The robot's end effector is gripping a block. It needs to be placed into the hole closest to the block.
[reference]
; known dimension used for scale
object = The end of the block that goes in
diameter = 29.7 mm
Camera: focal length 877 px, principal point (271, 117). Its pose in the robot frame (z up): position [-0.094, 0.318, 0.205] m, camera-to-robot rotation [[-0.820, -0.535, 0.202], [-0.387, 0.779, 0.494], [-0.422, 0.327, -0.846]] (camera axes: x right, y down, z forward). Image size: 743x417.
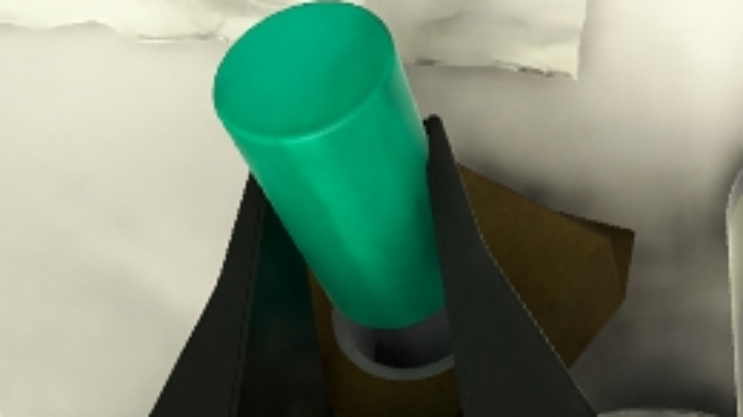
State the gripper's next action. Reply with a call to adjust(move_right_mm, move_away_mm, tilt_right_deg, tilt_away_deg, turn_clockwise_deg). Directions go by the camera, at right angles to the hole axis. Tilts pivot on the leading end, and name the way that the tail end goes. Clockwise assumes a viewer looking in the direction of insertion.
adjust(-0.5, -0.2, -1, 5, 0)

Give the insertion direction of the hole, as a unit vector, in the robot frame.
[-0.54, 0.69, -0.48]

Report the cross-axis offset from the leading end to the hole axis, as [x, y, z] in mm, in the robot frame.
[0.1, 0.4, 0.4]

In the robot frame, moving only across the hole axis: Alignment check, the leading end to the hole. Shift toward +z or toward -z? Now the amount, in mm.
+z, 0.4 mm

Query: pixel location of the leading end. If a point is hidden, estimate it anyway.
(393, 263)

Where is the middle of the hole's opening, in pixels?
(411, 303)

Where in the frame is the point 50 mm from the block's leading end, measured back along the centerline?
(317, 106)

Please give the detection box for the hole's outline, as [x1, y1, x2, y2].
[343, 243, 482, 368]

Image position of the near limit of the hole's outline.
(440, 360)

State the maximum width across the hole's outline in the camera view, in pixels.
143 px

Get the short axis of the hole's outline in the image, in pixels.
121 px

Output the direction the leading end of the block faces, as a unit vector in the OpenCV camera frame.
[0.34, 0.62, 0.70]

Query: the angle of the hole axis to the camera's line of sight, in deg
35°

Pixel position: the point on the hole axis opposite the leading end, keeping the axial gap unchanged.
(391, 264)

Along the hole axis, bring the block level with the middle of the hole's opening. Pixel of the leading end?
(413, 301)

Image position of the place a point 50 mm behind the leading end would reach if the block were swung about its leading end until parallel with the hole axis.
(305, 93)
